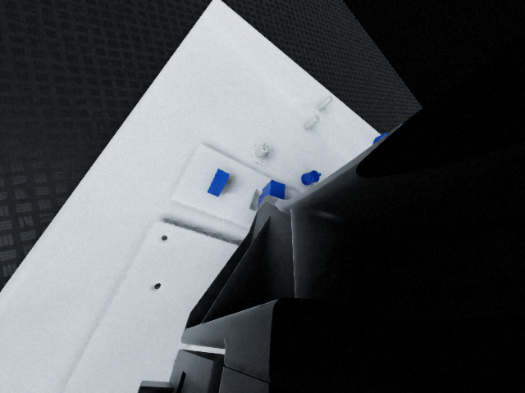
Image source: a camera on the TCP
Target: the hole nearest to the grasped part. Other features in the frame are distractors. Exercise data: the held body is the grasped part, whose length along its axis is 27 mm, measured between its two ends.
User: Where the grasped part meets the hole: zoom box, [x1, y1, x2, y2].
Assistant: [220, 160, 320, 260]
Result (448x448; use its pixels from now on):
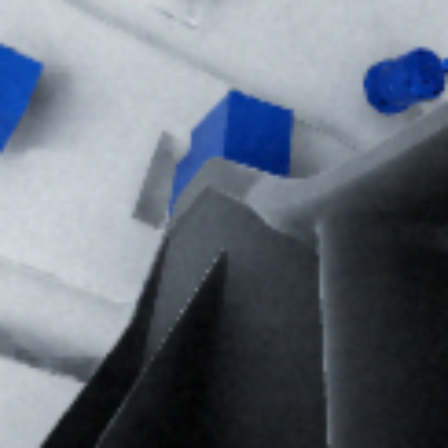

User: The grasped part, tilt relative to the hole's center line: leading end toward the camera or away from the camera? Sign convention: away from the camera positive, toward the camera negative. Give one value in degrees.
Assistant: -4

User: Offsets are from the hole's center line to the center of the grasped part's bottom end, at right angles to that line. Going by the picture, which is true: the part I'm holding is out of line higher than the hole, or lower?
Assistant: lower

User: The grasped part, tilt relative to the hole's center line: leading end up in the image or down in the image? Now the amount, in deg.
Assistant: down, 13°

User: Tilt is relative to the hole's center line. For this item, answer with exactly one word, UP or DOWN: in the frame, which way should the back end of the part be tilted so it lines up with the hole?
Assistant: DOWN
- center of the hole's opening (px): [170, 182]
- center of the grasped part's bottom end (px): [190, 209]
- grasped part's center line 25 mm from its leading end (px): [252, 160]
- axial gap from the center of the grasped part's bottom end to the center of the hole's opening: 4.9 mm
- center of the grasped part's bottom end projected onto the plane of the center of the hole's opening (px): [180, 211]
